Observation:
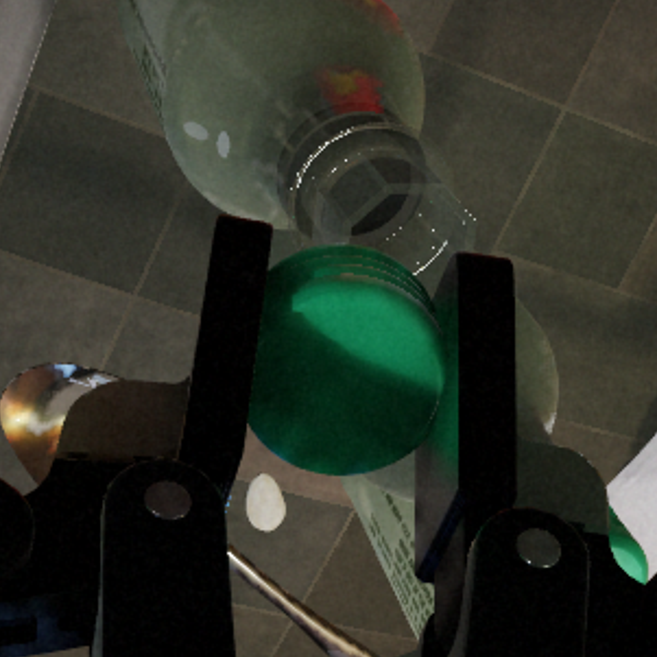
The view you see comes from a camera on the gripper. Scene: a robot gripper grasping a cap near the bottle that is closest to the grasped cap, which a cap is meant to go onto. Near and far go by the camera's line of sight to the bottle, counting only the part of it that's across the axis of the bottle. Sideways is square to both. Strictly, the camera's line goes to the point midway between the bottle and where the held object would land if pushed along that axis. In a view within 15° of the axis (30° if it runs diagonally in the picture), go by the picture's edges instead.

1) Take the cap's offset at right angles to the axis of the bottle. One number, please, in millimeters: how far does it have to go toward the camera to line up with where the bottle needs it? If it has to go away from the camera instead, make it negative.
+1.2 mm

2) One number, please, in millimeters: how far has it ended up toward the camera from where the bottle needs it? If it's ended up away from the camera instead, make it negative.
-1.2 mm

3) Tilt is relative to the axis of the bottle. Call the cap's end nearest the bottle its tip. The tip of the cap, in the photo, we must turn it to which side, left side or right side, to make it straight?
left

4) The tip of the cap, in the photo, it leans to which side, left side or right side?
right

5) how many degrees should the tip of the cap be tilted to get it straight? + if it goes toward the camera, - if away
+11°

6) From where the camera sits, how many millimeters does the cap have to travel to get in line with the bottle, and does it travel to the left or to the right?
13.8 mm, to the right
